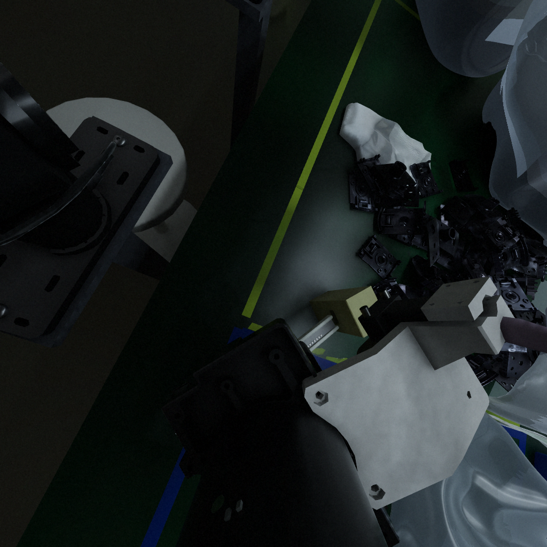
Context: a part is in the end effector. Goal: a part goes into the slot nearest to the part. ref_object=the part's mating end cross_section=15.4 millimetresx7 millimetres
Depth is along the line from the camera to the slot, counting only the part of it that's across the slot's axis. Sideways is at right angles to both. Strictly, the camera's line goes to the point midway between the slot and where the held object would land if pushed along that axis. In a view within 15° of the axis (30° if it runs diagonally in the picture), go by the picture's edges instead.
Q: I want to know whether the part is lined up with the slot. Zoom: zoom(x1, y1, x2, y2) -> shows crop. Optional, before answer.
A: zoom(260, 260, 360, 360)
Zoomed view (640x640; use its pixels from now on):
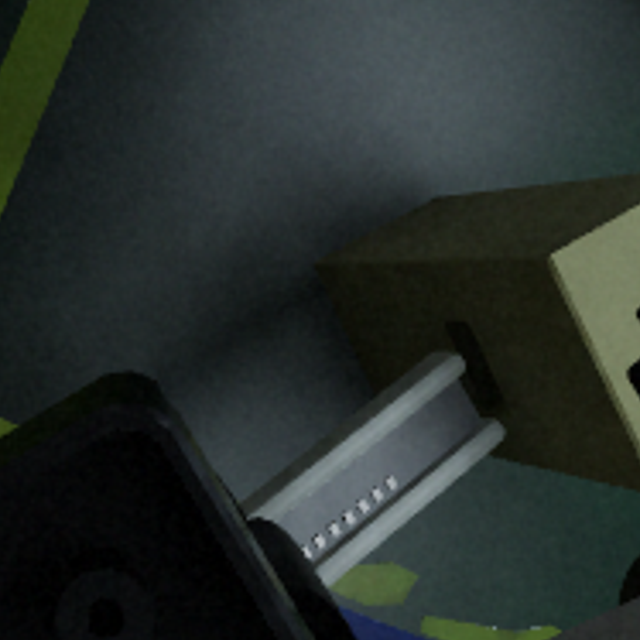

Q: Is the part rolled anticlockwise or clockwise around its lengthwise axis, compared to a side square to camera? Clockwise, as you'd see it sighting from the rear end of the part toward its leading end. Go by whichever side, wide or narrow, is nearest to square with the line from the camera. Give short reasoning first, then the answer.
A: Across its leading end, its midline runs from (447, 347) to (498, 434)
Square to the camera, that would run from (438, 351) to (508, 432)
So it's rolled about 22° clockwise
So: clockwise

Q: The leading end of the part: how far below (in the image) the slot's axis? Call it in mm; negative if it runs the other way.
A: +2.6

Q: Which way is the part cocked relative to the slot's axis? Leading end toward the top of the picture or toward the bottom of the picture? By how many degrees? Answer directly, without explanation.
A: up, 7°

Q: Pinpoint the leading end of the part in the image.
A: (472, 391)

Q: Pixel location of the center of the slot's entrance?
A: (477, 368)

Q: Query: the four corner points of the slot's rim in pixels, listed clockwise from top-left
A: (441, 319), (467, 321), (513, 418), (486, 413)

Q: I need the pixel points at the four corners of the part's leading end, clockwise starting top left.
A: (433, 348), (460, 347), (512, 435), (484, 433)

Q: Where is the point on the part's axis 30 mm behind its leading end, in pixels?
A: (328, 508)

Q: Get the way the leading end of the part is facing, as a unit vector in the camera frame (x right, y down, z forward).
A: [0.80, -0.47, 0.38]

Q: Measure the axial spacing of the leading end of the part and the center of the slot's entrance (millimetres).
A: 3.0 mm

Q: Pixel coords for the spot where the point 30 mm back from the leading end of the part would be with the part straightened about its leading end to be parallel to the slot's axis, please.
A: (309, 487)

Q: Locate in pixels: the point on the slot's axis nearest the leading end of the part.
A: (461, 377)

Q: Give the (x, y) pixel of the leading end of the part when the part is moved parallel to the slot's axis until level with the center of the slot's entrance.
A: (488, 382)
